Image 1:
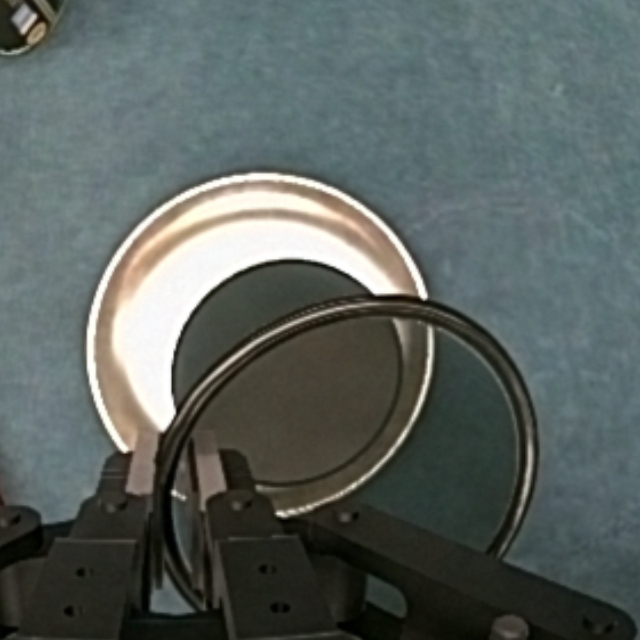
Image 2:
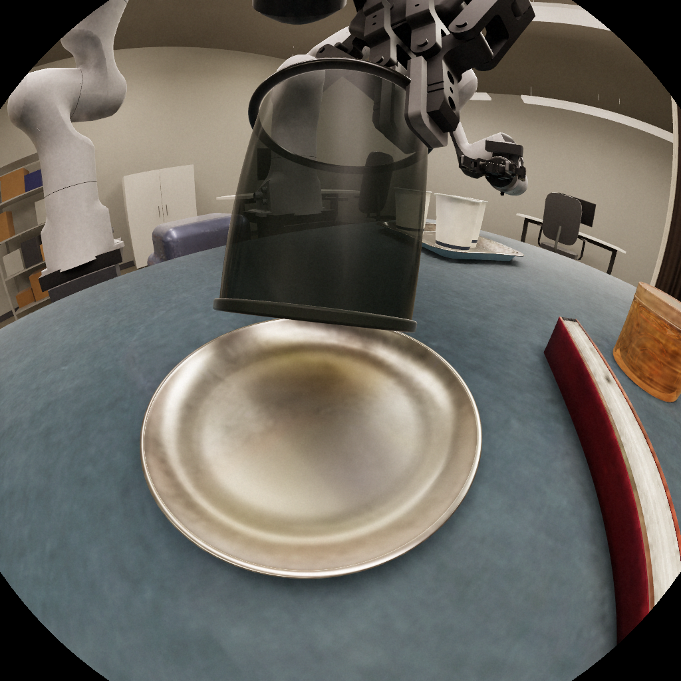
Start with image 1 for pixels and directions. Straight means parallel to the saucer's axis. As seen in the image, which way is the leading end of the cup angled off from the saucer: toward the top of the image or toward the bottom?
top
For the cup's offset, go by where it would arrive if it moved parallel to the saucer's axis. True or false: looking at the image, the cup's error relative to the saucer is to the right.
True
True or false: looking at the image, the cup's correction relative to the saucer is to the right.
False
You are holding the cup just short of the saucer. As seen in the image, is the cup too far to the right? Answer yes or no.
Yes
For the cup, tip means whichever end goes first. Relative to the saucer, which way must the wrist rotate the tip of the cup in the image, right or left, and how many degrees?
Right, 14 degrees
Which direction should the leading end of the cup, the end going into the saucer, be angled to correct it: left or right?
right
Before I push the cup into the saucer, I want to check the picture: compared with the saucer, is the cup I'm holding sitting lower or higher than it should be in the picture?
lower
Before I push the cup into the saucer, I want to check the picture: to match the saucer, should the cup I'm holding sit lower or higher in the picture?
higher
